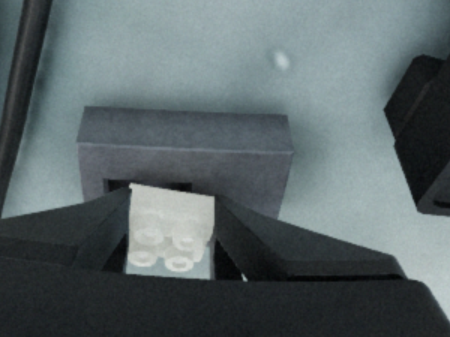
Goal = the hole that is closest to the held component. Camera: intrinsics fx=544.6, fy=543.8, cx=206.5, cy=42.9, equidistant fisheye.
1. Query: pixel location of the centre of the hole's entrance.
(148, 207)

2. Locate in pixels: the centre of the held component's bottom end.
(166, 210)

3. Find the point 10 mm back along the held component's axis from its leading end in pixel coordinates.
(165, 237)

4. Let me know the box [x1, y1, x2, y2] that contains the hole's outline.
[102, 178, 193, 232]

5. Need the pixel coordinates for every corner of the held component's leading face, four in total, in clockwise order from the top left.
(131, 180), (215, 194), (198, 236), (120, 224)

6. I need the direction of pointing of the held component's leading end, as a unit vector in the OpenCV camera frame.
[-0.02, -0.55, 0.83]

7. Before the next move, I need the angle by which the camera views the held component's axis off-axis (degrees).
51°

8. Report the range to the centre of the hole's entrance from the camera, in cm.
15.9 cm

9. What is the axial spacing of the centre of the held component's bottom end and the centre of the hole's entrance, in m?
0.0010 m

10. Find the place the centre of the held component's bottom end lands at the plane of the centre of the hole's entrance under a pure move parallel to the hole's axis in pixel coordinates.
(166, 207)

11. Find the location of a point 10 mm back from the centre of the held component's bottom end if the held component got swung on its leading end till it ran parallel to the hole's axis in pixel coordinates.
(165, 237)

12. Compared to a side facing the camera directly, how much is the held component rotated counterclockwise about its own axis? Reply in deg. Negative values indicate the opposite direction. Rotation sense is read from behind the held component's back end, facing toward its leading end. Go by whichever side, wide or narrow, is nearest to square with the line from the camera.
-10

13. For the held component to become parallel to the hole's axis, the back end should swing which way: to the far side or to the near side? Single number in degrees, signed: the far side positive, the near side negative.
-1

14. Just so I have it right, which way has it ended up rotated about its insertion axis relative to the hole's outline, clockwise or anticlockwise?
Clockwise

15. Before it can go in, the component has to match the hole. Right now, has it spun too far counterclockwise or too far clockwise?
clockwise

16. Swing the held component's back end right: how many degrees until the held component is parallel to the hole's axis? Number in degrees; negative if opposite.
0
